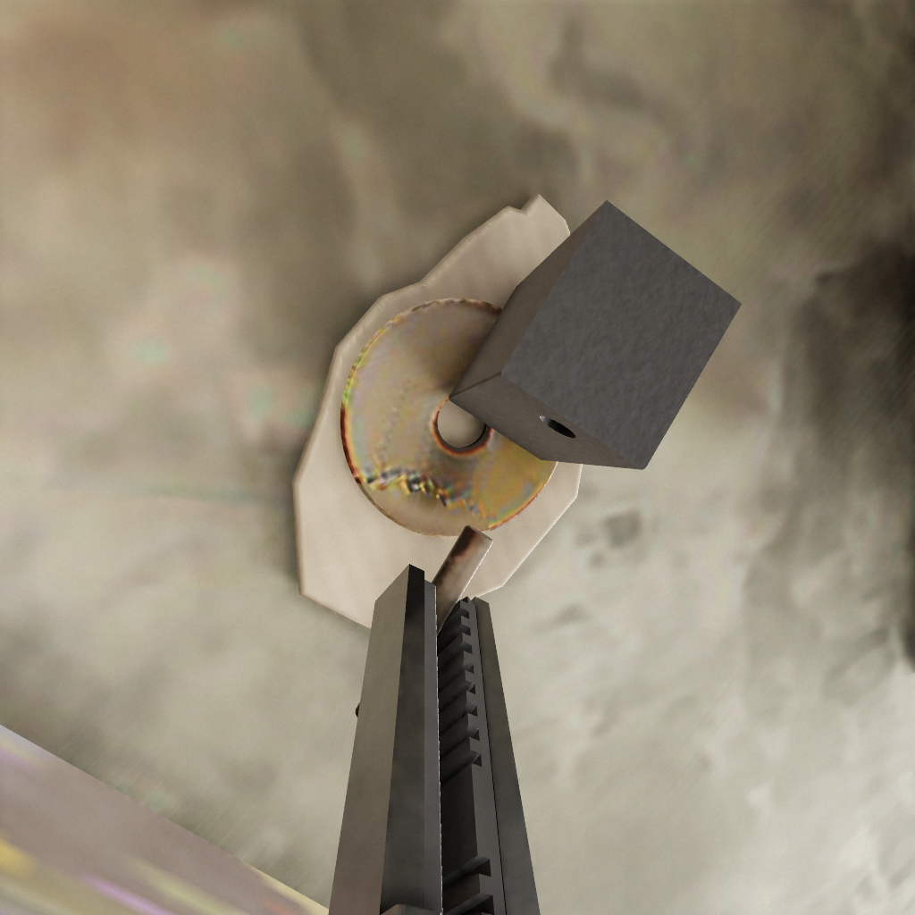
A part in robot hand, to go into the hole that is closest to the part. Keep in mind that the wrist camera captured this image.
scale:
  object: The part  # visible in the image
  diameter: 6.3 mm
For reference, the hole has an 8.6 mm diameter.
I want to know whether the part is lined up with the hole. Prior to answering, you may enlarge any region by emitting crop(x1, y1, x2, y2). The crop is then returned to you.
crop(320, 320, 690, 690)
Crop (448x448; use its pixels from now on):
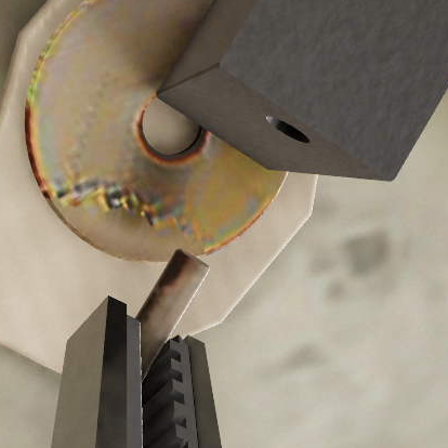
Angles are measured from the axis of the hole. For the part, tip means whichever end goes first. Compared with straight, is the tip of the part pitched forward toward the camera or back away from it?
The tip is pitched forward toward the camera.
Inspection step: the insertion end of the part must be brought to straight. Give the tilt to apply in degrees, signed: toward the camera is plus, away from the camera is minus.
-5°
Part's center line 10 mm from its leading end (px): (162, 309)
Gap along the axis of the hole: 27.3 mm
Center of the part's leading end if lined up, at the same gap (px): (206, 264)
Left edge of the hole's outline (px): (266, 117)
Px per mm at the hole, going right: 5.8
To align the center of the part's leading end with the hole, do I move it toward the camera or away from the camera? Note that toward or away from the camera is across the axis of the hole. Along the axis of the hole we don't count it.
Away
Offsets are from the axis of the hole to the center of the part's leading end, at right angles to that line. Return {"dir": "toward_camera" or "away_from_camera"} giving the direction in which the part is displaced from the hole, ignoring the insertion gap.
{"dir": "toward_camera"}
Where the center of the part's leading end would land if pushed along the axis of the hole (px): (278, 117)
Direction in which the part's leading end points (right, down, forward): [0.51, -0.86, -0.01]
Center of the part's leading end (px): (193, 257)
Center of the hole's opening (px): (287, 130)
